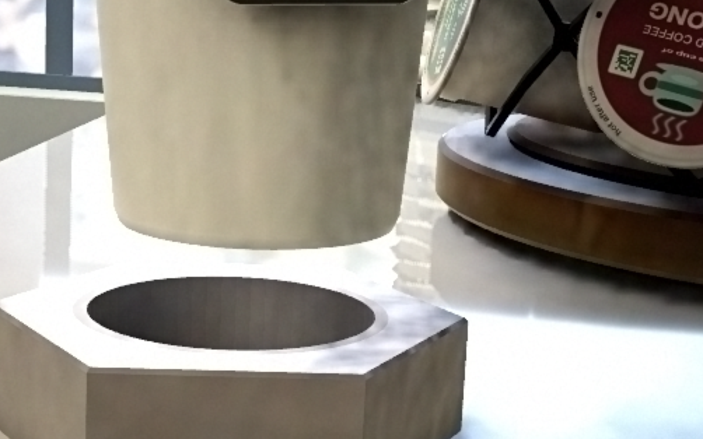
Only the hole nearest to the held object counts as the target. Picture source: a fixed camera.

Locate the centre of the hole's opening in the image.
(232, 310)
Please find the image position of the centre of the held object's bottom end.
(257, 222)
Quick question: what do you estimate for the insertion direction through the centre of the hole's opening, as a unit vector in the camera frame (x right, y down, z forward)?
[-0.06, 0.98, 0.20]
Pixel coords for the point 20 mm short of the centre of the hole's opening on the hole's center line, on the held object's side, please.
(237, 167)
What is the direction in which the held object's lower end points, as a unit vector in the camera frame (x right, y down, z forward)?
[-0.05, 0.98, 0.21]
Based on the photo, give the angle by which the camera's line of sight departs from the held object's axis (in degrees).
78.2
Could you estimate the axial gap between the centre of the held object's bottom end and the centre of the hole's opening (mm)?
14.7
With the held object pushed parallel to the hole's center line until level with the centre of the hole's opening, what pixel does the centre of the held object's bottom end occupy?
(253, 332)
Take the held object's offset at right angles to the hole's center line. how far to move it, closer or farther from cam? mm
farther, 11.2 mm
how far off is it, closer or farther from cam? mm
closer, 11.2 mm
